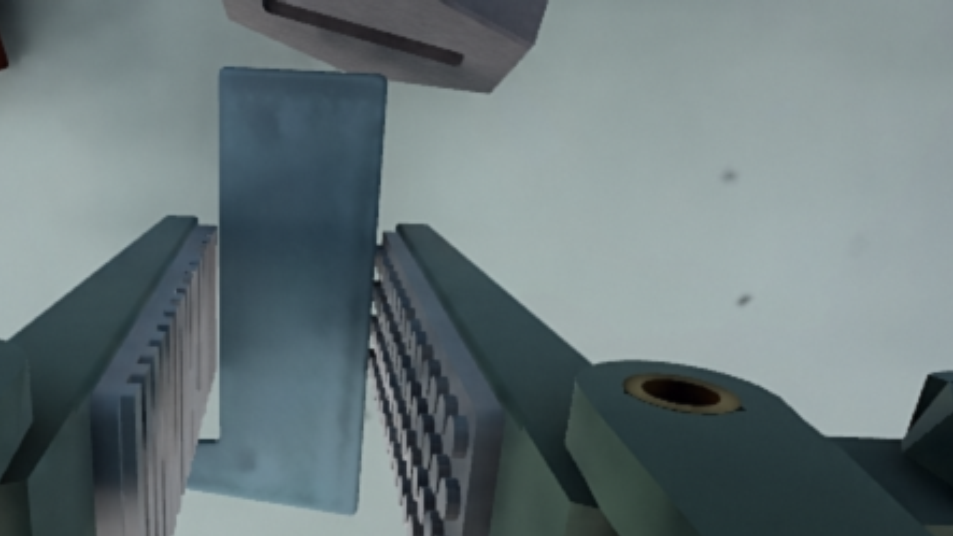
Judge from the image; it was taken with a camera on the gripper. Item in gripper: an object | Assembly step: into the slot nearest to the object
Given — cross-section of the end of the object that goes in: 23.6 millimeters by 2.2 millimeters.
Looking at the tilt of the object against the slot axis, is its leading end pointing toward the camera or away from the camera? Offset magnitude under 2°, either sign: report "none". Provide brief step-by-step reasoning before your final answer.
If it were straight, the object would be seen about 77° from end-on
It's seen about 90° from end-on
Its rear end leans 90 - 77 = 13° away from the camera, so its leading end points toward the camera
=> toward

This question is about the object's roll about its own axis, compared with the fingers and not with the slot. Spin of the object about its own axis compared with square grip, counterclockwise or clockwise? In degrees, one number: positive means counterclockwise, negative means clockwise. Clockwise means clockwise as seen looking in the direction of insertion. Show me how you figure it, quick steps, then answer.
Across its leading end, its midline runs from (220, 62) to (388, 74)
Square in the fingers, that would run from (216, 62) to (388, 74)
So it's rolled about 12° counterclockwise
=> 12

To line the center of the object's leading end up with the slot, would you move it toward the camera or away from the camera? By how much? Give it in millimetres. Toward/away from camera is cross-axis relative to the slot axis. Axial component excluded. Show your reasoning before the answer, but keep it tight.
Leading end at (302, 68), slot at (362, 32)
Gap along the axis ≈ 6.6 mm
Pushed straight in, it lands at (316, 17)
Its miss has a component of 1.1 px toward the camera
Scale that way ≈ 2.32 px/mm
Offset = 1.1 / 2.32 = 0.5 mm
=> away, 0.5 mm

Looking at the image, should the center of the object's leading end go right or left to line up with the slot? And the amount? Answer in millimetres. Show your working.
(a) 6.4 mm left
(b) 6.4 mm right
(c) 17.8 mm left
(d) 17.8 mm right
Leading end at (302, 68), slot at (362, 32)
Gap along the axis ≈ 6.6 mm
Pushed straight in, it lands at (316, 17)
Its miss has a component of 48.3 px left
Scale that way ≈ 7.59 px/mm
Offset = 48.3 / 7.59 = 6.4 mm
=> b

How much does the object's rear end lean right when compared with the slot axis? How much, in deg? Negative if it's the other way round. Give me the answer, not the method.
12

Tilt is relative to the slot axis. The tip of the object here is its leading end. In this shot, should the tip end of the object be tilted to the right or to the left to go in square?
It should be tilted to the right.

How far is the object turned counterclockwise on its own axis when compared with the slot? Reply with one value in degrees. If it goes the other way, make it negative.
8

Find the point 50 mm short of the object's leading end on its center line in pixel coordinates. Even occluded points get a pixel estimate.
(276, 415)

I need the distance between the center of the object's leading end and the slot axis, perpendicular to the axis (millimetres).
6.4 mm

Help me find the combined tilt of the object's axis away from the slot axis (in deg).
18°
